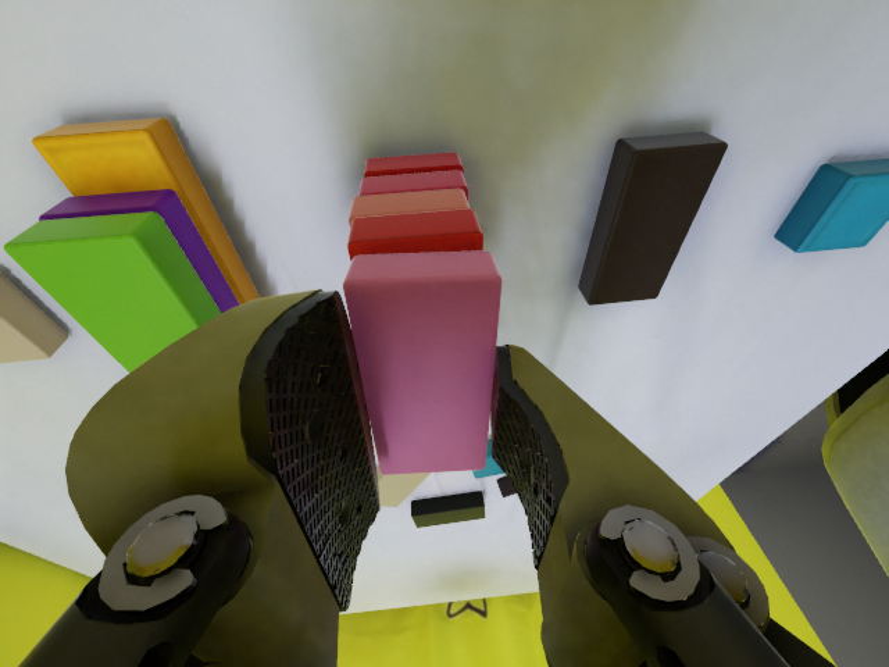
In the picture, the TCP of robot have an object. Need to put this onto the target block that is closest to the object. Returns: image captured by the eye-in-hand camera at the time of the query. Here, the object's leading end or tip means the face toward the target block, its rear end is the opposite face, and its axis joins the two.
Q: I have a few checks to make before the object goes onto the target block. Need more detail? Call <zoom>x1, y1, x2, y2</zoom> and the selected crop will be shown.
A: <zoom>290, 180, 680, 570</zoom>
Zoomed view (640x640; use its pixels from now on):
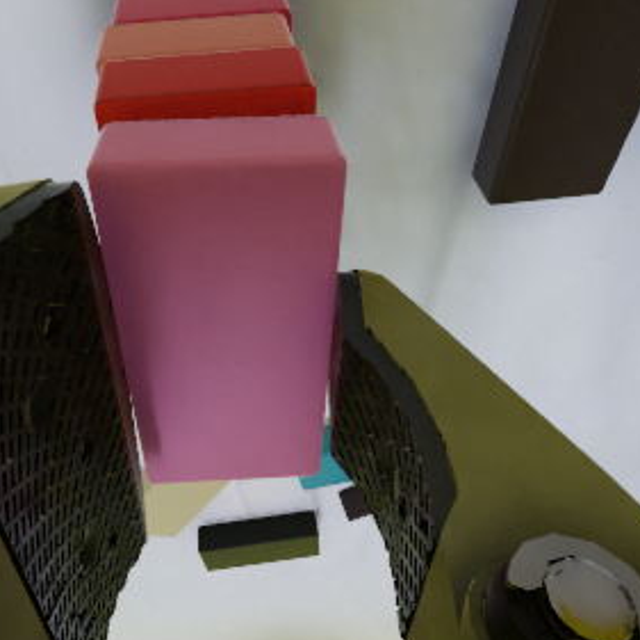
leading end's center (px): (226, 297)

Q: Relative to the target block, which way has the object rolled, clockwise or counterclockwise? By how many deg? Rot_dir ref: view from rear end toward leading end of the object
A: clockwise, 1.8°
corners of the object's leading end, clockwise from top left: (100, 119), (332, 111), (311, 417), (153, 424)
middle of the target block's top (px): (221, 259)

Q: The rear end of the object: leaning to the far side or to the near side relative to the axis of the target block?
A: near side
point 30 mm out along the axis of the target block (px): (236, 425)
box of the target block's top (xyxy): [87, 84, 320, 373]
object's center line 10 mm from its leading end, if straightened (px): (231, 349)

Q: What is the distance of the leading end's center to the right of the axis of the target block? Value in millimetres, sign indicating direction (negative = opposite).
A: 0.2
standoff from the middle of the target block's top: 7.7 mm

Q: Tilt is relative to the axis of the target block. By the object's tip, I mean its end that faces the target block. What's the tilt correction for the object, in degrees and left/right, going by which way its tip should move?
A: 2.6° left

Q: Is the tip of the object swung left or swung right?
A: It's swung right.
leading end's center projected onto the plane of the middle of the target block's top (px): (223, 261)
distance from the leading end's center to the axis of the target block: 0.6 mm
